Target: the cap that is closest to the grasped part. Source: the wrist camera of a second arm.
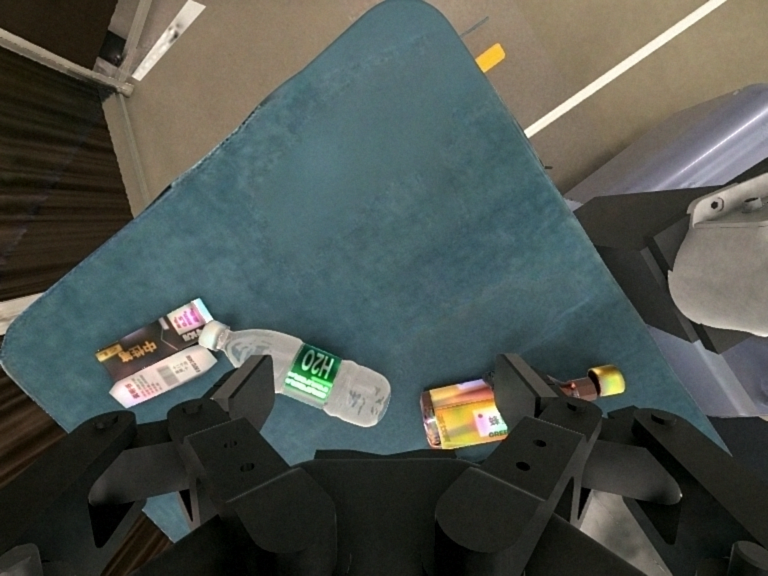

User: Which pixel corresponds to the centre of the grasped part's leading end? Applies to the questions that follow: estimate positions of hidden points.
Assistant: [590, 388]

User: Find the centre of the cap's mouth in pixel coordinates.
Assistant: [594, 382]

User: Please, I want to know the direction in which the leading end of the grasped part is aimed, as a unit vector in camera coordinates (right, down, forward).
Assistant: [0.97, -0.22, -0.06]

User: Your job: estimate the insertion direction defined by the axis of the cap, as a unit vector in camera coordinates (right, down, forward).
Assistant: [0.98, -0.21, -0.06]

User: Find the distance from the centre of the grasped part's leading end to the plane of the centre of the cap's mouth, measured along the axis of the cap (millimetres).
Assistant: 4 mm

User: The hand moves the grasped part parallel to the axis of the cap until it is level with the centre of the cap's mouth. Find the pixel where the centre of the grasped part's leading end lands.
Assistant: [593, 387]

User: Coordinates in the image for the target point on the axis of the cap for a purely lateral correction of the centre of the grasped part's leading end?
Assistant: [591, 383]

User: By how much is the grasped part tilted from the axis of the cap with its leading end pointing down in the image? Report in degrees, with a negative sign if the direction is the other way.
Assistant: 0

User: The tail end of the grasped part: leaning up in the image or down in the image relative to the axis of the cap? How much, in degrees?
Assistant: 0°

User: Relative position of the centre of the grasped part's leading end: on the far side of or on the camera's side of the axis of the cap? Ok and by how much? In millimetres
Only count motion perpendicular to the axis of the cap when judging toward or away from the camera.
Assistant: Unclear from this view: probably between 4 mm to the camera's side and 8 mm to the far side. I'd look again from closer, or from another side.
